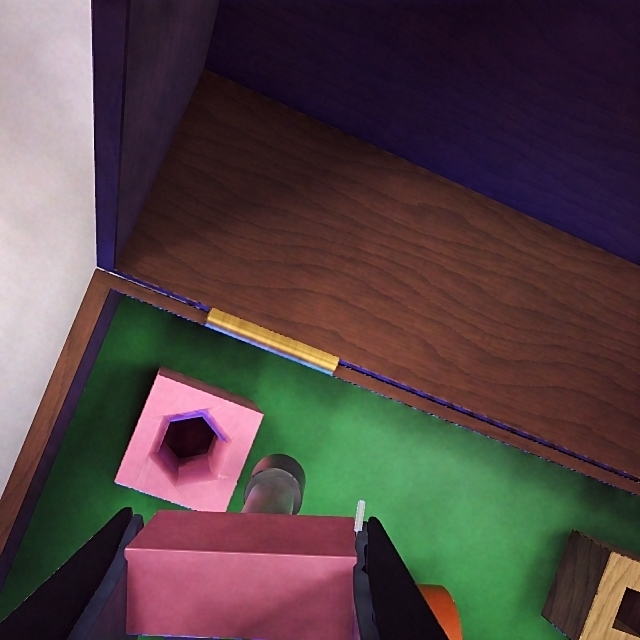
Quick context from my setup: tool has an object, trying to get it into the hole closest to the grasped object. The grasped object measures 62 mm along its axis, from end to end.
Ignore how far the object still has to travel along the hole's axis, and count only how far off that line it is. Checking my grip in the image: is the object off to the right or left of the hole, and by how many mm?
Right, 18.0 mm

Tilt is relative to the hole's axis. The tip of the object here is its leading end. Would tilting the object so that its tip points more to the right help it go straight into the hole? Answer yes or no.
no

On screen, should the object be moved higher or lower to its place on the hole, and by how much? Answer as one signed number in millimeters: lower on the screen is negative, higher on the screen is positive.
+4.4 mm

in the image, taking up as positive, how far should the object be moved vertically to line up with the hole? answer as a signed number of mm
+4.4 mm
